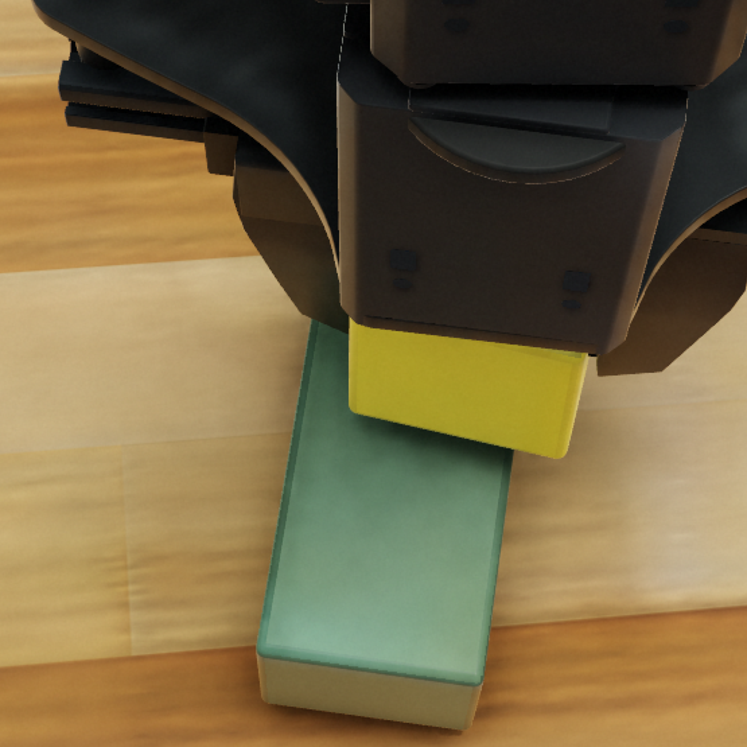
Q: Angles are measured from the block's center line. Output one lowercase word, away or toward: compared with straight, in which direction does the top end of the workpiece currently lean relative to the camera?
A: away
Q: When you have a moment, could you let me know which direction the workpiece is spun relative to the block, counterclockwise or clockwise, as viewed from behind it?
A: Clockwise
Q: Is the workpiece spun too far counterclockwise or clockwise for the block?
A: Clockwise
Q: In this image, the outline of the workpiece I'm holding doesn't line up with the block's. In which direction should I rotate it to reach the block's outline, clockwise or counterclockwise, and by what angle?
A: Counterclockwise, 6°.
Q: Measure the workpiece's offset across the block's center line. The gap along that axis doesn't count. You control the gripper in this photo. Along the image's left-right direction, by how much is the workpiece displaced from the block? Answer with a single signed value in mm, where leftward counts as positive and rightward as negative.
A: -8.8 mm
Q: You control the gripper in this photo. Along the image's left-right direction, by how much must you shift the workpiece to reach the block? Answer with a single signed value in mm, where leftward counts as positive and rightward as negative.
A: +8.8 mm
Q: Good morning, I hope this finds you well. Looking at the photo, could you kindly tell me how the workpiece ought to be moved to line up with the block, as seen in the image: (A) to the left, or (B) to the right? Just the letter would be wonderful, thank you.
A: A
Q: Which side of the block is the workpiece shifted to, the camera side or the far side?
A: The far side, 14.2 mm.
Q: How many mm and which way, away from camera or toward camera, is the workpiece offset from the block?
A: 14.2 mm away from the camera.
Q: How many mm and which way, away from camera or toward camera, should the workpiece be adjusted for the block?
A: 14.2 mm toward the camera.
